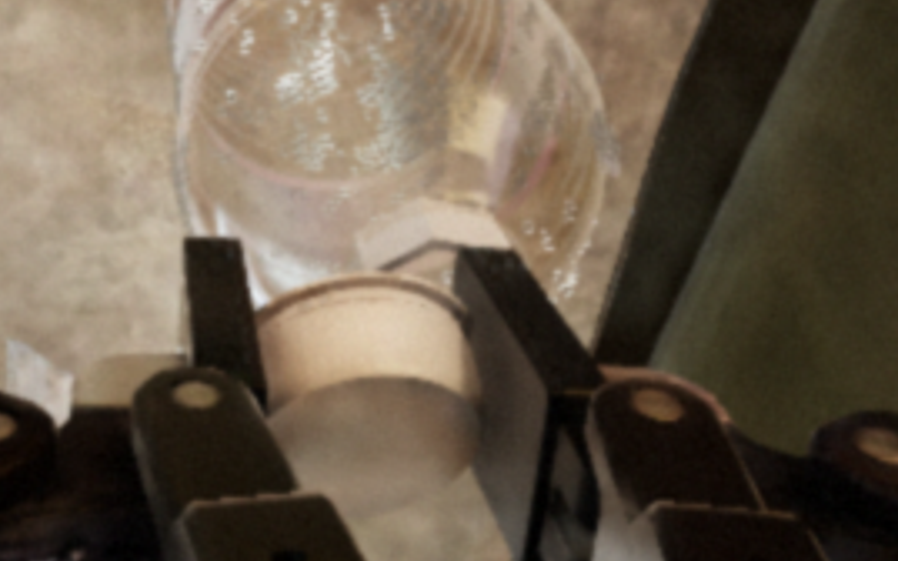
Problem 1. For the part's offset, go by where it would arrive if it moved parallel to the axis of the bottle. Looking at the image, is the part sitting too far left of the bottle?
Yes
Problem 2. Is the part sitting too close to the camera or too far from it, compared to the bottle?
Too close
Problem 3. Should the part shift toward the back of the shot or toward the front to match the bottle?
Toward the back
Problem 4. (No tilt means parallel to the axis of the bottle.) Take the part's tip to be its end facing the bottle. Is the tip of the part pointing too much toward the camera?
Yes
